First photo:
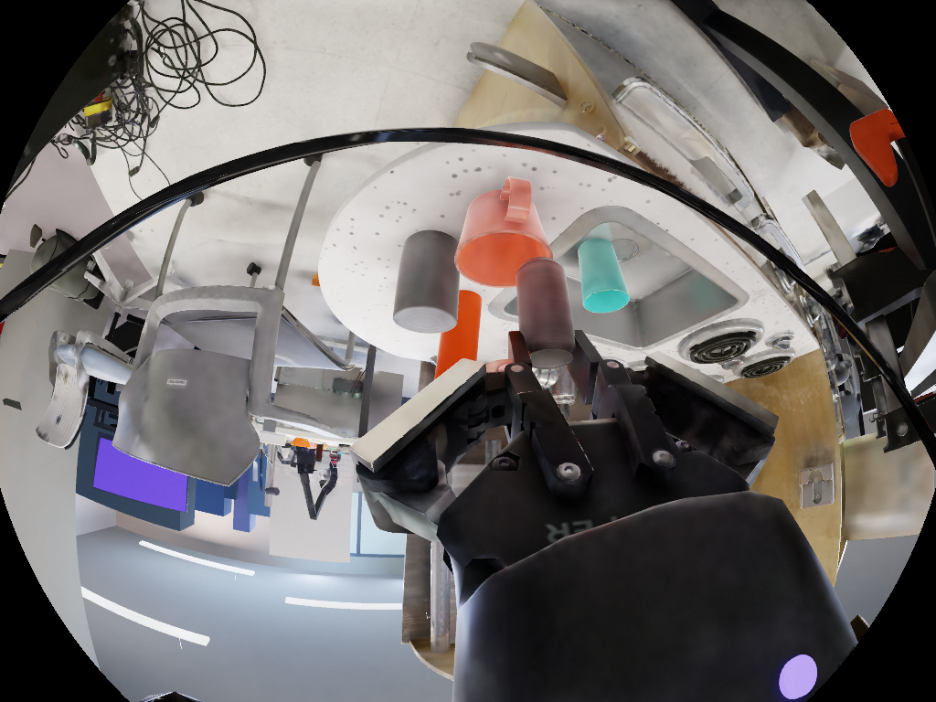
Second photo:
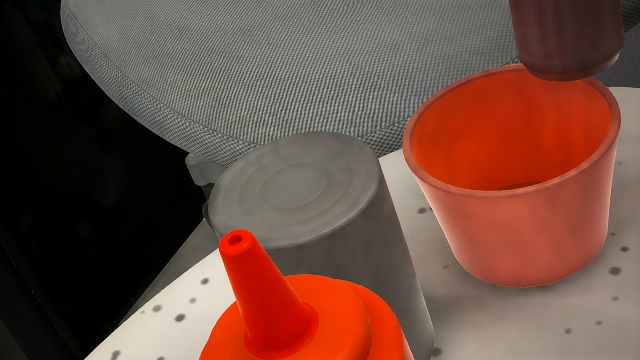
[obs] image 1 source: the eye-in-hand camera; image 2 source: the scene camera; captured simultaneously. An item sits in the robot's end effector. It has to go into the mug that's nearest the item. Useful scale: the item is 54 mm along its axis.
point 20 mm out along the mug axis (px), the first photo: (504, 291)
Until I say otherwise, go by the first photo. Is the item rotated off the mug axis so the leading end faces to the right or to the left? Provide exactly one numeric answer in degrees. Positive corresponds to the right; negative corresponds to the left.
-1
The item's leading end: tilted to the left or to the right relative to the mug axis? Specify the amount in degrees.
left, 1°
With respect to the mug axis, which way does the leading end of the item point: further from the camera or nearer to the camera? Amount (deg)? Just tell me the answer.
further, 5°
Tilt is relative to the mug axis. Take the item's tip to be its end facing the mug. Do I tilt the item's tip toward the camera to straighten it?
Yes.
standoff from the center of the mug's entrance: 11.1 mm
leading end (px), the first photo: (539, 270)
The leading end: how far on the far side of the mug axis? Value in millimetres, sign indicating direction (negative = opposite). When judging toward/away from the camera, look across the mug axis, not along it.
-5.9
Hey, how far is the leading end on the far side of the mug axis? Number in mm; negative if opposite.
-5.9
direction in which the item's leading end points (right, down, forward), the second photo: [0.26, 0.81, 0.52]
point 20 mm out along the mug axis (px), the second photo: (496, 62)
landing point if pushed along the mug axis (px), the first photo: (538, 254)
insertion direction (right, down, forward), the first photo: [0.03, -0.93, 0.36]
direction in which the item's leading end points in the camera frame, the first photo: [0.03, -0.90, 0.44]
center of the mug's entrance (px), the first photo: (503, 262)
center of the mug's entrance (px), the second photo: (507, 124)
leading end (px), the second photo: (572, 59)
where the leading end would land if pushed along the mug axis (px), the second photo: (576, 93)
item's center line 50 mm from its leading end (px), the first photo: (548, 351)
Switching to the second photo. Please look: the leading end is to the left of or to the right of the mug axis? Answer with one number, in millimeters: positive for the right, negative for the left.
19.2
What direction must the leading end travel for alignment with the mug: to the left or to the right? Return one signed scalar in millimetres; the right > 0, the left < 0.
-19.2
